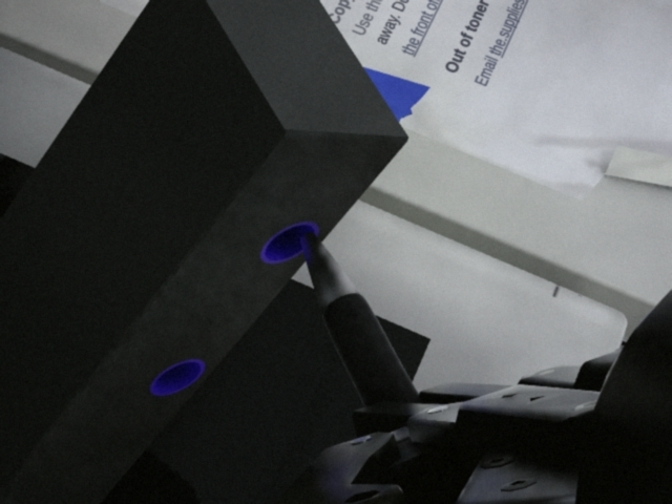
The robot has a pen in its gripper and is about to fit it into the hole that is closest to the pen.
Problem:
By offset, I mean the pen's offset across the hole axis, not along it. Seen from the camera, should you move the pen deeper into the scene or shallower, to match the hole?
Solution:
Deeper
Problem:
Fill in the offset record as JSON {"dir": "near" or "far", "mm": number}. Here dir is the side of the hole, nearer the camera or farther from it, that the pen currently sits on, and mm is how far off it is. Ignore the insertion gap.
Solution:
{"dir": "near", "mm": 3.9}
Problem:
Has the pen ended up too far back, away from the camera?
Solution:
No
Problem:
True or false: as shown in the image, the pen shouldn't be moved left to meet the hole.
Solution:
False
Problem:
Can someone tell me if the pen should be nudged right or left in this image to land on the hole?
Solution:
It should be nudged left.
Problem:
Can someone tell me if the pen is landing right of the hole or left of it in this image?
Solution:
It's landing right of it.
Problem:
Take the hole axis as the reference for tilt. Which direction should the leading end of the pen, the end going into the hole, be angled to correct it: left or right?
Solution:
left
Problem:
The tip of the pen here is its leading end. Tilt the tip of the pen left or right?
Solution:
Left
